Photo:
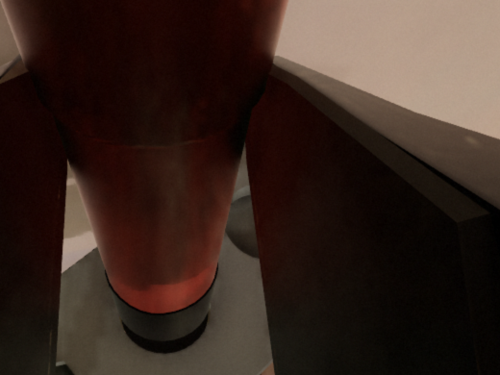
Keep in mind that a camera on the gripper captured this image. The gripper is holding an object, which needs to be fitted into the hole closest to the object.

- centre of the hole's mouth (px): (164, 306)
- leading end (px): (163, 295)
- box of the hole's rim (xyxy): [118, 262, 210, 353]
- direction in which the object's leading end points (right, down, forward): [-0.02, 0.54, 0.84]
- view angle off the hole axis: 13°
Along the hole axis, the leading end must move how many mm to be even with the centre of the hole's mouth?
Hard to tell from nearly end-on: roughly 9 to 25 mm. A look from the side would settle it.
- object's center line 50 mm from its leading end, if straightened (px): (161, 244)
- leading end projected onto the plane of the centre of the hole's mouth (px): (163, 305)
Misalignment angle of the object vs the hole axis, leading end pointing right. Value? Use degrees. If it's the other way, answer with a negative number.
1
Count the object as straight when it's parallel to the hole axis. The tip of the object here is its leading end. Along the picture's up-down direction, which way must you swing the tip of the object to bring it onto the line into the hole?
Upward
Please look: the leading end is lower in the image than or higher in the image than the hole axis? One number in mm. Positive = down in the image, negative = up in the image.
0
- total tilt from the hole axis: 12°
